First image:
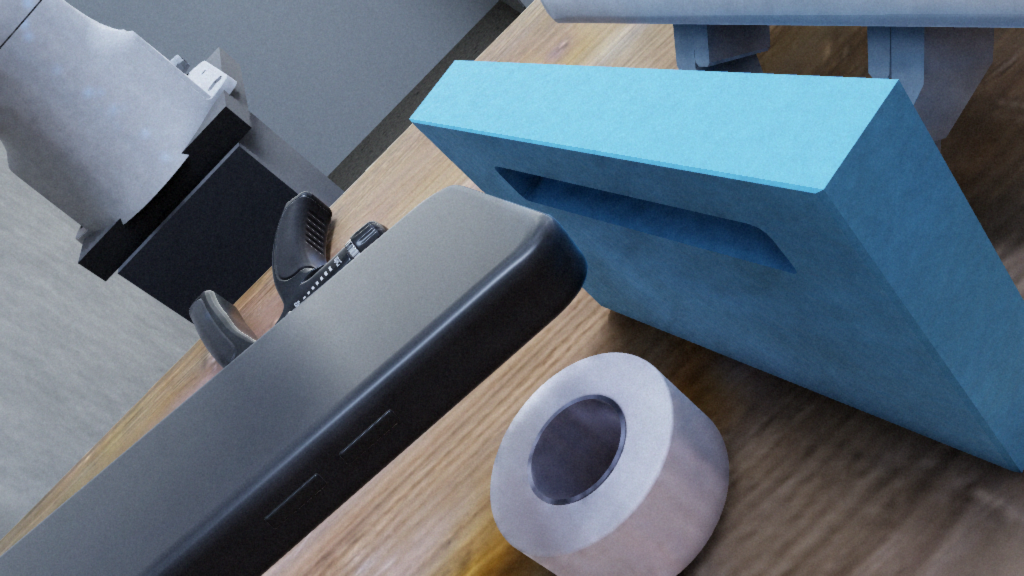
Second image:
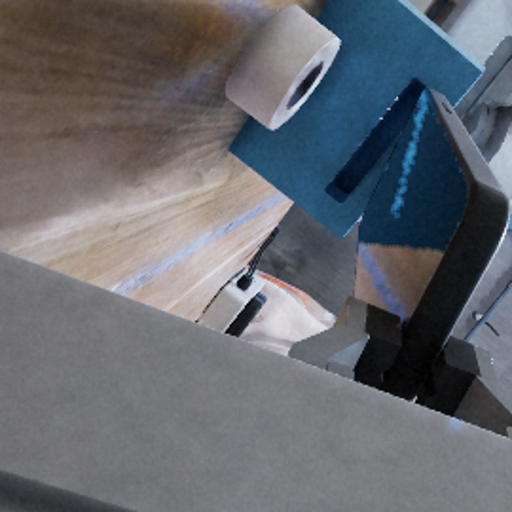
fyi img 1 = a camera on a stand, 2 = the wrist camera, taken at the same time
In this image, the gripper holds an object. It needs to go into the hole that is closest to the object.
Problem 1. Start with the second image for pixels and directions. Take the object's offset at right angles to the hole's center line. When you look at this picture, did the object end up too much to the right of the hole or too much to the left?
right

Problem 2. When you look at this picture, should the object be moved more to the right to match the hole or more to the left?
left

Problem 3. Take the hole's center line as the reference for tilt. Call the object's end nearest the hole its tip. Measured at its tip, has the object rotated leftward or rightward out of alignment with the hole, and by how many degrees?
Leftward, 13°

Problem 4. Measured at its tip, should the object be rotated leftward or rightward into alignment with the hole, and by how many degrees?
Rightward, 13°

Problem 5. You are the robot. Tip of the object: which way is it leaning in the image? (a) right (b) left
b

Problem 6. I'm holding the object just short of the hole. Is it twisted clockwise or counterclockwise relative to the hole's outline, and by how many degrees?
Counterclockwise, 13 degrees.

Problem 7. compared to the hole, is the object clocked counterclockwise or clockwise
counterclockwise

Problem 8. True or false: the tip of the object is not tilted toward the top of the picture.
True

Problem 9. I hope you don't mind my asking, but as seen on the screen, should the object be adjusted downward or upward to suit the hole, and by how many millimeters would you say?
Upward, 4 mm

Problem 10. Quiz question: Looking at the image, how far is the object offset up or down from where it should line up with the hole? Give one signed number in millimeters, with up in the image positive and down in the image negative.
-4 mm
